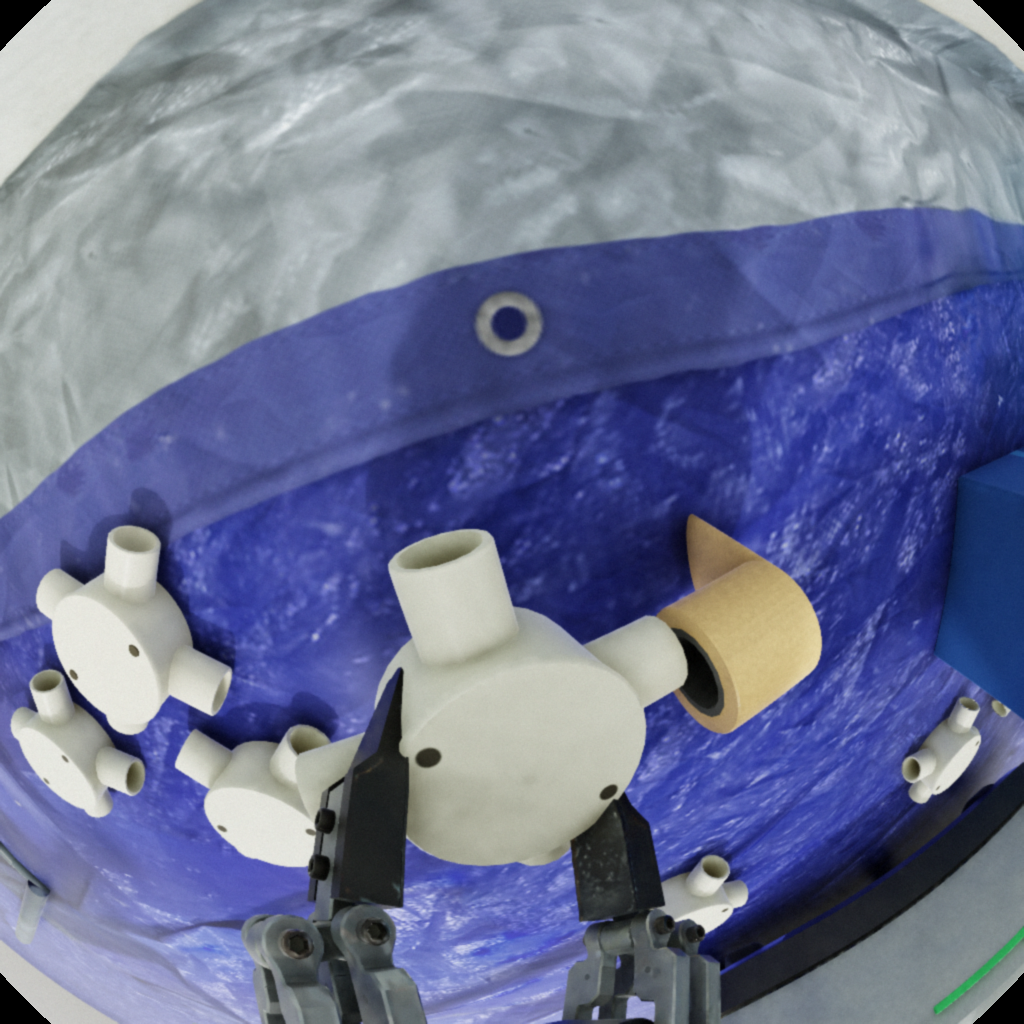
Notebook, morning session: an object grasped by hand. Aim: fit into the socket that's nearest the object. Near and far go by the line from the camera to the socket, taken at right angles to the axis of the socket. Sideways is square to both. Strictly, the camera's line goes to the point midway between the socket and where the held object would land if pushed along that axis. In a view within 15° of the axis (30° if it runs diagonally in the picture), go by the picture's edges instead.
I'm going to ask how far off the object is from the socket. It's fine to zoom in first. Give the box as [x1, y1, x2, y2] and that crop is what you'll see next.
[440, 400, 840, 800]
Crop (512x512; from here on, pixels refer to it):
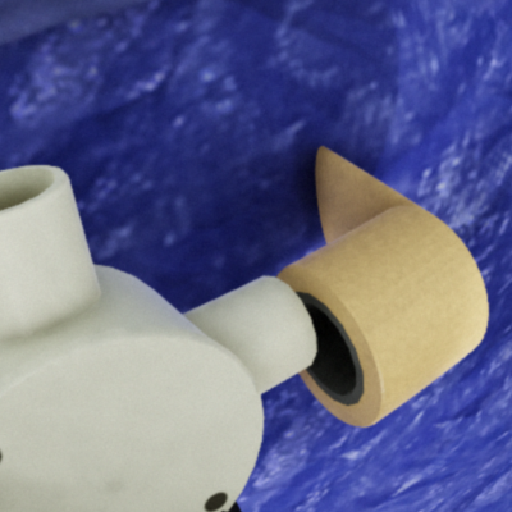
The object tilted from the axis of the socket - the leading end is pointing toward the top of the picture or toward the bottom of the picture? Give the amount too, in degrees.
0 degrees
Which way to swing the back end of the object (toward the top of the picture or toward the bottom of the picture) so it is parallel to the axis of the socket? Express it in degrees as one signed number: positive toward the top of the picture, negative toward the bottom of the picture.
0
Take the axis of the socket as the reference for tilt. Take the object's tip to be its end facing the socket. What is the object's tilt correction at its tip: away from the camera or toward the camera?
The tip needs 4° toward the camera.
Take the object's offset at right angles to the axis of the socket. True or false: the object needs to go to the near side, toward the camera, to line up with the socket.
True
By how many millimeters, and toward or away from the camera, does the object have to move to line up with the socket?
1.5 mm toward the camera.
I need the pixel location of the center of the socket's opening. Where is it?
(322, 349)
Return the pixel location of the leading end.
(285, 321)
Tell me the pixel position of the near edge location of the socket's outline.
(344, 339)
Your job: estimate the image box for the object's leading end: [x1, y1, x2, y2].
[256, 275, 318, 366]
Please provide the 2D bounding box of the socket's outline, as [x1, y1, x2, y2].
[292, 302, 355, 395]
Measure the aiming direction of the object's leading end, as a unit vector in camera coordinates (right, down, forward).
[0.91, -0.31, 0.28]
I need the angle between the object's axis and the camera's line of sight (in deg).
63
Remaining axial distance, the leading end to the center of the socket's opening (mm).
4.2 mm
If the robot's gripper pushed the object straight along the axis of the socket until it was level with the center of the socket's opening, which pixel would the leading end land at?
(299, 313)
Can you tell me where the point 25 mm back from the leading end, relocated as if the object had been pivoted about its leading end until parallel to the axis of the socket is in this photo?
(195, 369)
